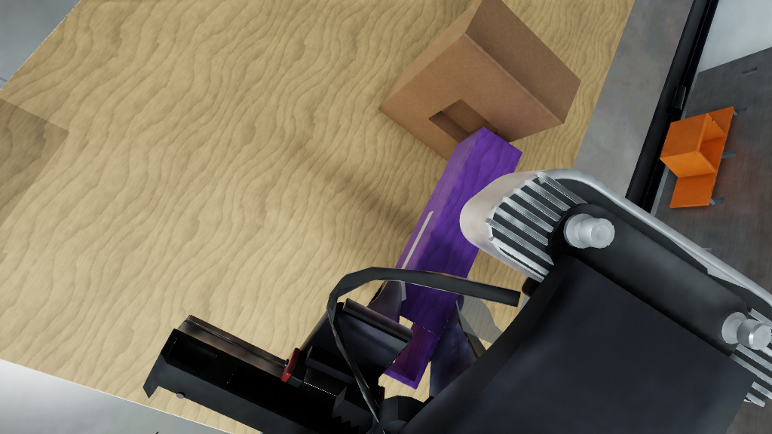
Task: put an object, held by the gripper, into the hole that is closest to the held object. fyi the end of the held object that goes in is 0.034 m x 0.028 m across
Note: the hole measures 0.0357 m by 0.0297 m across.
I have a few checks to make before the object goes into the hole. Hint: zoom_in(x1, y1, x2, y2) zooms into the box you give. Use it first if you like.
zoom_in(360, 70, 630, 340)
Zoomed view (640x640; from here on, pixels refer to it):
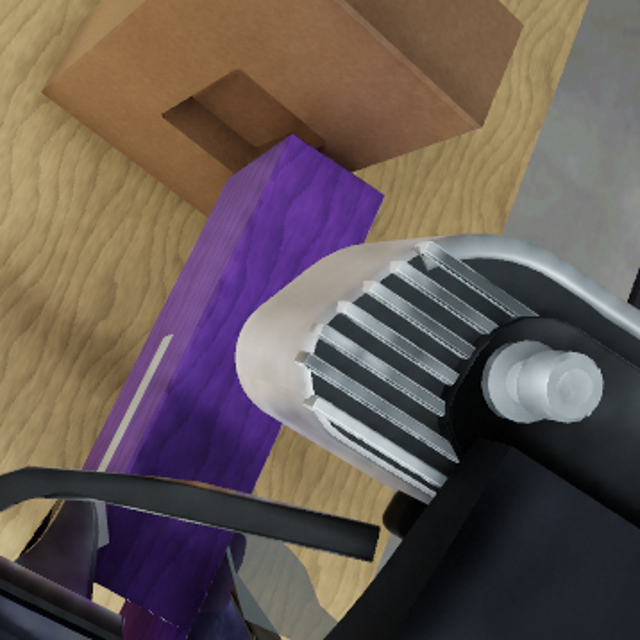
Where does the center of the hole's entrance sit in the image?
[239, 128]
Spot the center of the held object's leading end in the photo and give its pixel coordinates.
[302, 185]
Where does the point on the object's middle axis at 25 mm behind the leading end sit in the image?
[263, 267]
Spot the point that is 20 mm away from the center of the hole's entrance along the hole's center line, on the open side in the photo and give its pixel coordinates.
[207, 192]
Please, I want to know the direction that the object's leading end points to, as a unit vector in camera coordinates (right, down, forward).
[0.46, -0.86, 0.24]
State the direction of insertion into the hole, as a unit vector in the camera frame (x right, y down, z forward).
[0.45, -0.86, 0.25]
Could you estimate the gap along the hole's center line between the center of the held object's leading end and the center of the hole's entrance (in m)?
0.0053
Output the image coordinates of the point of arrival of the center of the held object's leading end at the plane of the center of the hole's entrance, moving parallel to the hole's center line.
[310, 168]
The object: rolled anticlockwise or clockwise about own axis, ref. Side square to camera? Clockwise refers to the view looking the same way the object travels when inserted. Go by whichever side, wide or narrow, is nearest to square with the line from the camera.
Clockwise
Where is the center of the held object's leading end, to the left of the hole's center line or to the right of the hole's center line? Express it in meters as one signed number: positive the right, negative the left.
0.0206
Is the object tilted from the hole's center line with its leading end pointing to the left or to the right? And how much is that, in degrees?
0°
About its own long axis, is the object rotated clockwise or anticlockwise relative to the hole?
Anticlockwise
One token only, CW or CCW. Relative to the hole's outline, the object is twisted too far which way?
CCW
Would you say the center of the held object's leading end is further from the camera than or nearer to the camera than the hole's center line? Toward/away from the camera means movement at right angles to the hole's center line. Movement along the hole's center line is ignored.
Further
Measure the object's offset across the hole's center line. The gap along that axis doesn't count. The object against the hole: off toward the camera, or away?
away
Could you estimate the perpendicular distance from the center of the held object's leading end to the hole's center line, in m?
0.0210
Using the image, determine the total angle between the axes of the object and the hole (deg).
1
